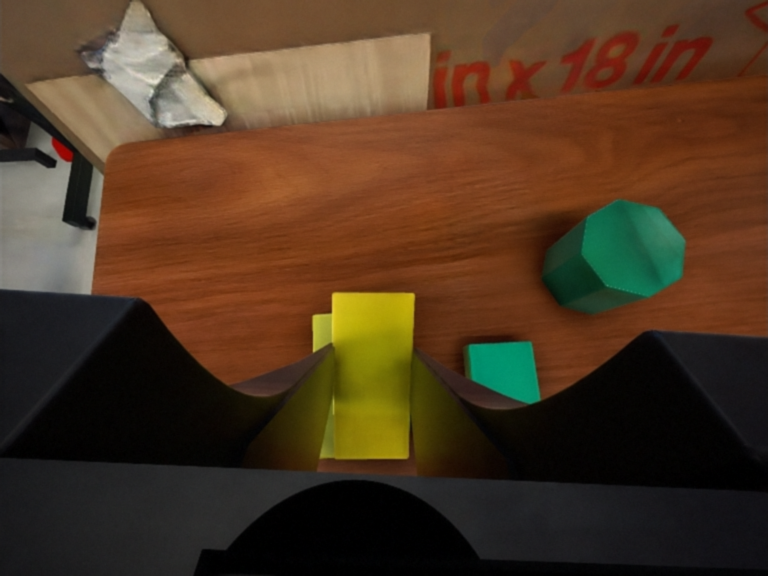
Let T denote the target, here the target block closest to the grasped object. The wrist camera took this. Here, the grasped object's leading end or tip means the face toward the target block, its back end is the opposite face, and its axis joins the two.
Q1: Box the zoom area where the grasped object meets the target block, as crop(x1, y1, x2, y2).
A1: crop(250, 270, 520, 540)
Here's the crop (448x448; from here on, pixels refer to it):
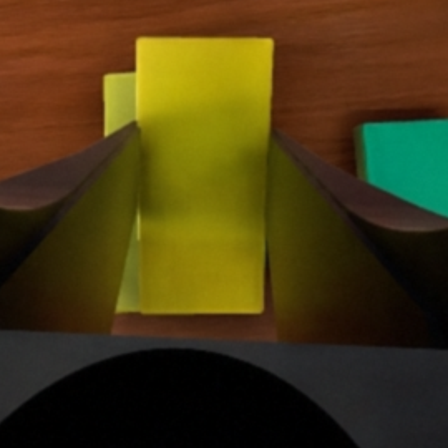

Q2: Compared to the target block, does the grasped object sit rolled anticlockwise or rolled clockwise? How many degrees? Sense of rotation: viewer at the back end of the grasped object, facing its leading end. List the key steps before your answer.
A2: Across its leading end, its midline runs from (202, 312) to (204, 61)
Matched to the target block, that would run from (210, 312) to (198, 61)
So it's rolled about 3° clockwise
Final answer: clockwise, 3°

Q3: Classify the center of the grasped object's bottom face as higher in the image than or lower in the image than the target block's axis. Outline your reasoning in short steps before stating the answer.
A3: Leading end at (203, 180), target block at (159, 184)
Gap along the axis ≈ 7.3 mm
Pushed straight on, it lands at (205, 179)
Its miss has a component of 4.6 px toward the top of the picture
Scale that way ≈ 3.98 px/mm
Offset = 4.6 / 3.98 = 1.2 mm
Final answer: higher

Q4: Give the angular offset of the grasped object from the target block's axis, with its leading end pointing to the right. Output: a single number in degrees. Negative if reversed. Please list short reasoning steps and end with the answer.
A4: Leading end at (203, 180)
20 mm back along its center line: (204, 180)
If it were straight, that would be at (197, 181)
The difference has a component of 7.0 px to the right
At about 4.67 px/mm, that's 7.0 / 4.67 = 1.5 mm
Its back end leans asin(1.5 / 20) = 4° that way, so its leading end points to the left
Final answer: -4

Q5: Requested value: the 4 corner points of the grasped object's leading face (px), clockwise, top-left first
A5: (147, 60), (261, 61), (265, 311), (139, 313)

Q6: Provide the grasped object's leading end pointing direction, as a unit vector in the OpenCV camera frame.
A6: [-0.04, 0.25, 0.97]

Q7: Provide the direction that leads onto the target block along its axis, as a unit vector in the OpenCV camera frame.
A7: [0.04, 0.24, 0.97]
